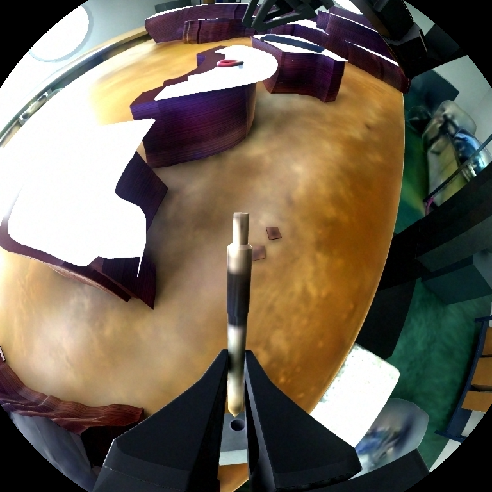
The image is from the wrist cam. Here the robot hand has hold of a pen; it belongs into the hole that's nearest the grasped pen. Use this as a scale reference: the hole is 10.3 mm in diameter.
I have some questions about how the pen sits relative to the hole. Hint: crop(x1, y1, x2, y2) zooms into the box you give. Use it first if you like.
crop(170, 370, 270, 470)
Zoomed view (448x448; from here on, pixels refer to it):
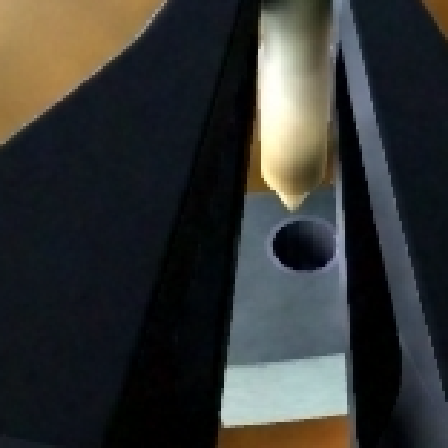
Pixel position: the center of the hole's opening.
[304, 245]
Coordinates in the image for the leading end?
[292, 208]
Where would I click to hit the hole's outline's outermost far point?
[304, 220]
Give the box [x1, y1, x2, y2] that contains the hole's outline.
[272, 220, 337, 271]
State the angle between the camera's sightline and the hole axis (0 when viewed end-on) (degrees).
26°
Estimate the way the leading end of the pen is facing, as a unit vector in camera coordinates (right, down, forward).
[-0.04, 0.97, 0.22]
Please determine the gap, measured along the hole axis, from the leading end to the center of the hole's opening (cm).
0.25 cm
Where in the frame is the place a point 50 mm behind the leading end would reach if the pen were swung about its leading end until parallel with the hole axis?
[291, 29]
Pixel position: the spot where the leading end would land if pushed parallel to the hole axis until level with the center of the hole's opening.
[292, 214]
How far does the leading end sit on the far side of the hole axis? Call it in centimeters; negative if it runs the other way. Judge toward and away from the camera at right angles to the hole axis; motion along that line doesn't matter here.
+0.62
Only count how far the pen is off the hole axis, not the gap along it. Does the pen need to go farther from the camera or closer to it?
Closer to the camera, by 6.2 mm.
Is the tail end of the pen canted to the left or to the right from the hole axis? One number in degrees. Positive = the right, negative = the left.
+1
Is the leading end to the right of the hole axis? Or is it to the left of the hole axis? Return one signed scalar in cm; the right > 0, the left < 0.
-0.19
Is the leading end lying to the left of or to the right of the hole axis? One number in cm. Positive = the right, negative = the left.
-0.19
